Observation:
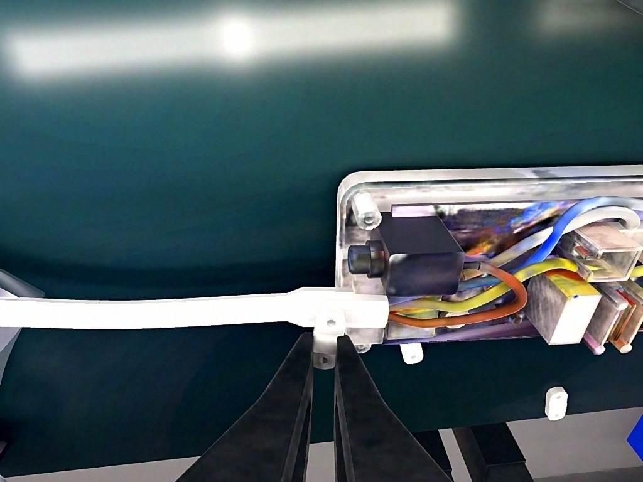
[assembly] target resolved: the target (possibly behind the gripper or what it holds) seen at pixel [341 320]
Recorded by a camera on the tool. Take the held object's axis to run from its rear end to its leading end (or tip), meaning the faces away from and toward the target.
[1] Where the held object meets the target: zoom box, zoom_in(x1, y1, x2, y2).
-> zoom_in(250, 230, 450, 430)
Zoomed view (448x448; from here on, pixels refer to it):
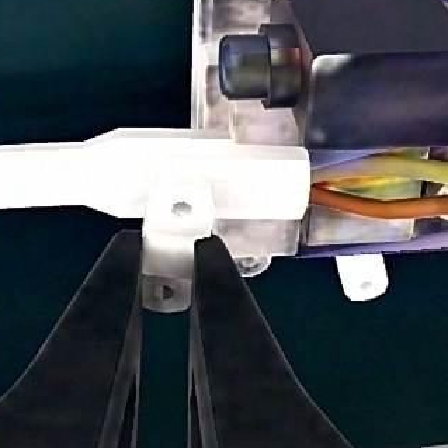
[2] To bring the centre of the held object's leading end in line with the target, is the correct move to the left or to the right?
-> right
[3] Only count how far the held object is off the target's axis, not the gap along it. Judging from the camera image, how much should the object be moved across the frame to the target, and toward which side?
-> 4.5 mm toward the right
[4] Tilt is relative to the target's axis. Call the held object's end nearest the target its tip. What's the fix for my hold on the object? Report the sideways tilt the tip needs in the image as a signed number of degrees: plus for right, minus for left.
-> -6°
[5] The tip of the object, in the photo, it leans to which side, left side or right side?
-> right
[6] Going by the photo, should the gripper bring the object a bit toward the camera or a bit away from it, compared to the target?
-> A bit away from the camera, 2.5 mm.
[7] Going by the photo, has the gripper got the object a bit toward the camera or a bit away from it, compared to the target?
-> A bit toward the camera, 2.5 mm.
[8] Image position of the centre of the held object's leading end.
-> (173, 234)
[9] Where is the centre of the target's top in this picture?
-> (205, 203)
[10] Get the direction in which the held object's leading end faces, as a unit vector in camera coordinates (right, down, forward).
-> [0.04, -0.52, 0.85]
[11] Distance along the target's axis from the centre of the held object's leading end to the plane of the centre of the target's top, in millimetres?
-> 7.2 mm
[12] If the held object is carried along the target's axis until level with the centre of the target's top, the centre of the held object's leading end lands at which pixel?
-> (168, 194)
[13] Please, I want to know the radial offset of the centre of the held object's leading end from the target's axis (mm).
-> 5.2 mm
